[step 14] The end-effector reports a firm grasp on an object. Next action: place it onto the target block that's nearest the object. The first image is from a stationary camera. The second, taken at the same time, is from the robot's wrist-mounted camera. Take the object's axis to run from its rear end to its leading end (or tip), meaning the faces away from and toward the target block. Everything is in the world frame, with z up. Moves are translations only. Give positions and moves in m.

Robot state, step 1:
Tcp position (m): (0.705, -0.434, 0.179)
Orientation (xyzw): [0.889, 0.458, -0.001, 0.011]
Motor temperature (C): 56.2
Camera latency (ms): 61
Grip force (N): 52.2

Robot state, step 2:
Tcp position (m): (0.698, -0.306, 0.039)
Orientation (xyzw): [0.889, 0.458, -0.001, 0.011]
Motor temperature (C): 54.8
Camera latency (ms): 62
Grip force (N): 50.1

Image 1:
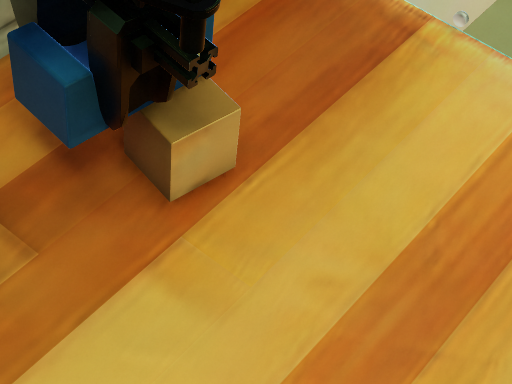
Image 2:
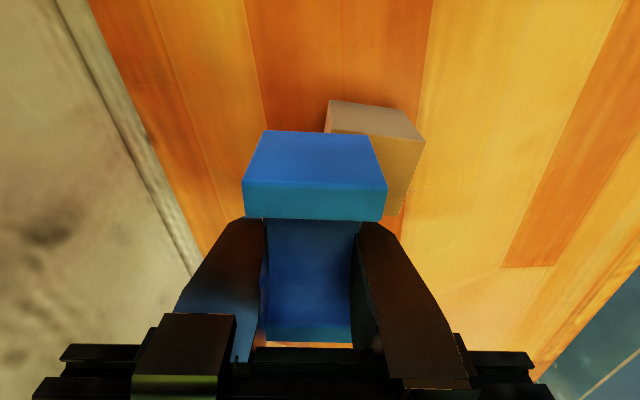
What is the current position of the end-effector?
(0.698, -0.306, 0.039)
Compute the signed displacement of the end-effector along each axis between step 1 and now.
(-0.007, 0.128, -0.140)
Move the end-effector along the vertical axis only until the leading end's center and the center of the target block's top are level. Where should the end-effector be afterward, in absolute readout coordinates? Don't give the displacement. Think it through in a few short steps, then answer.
Now at (0.698, -0.306, 0.039)
Move by (0.000, 0.000, -0.003)
x: 0.698 + 0.000 = 0.698
y: -0.306 + 0.000 = -0.306
z: 0.039 - 0.003 = 0.036
=> (0.698, -0.306, 0.036)
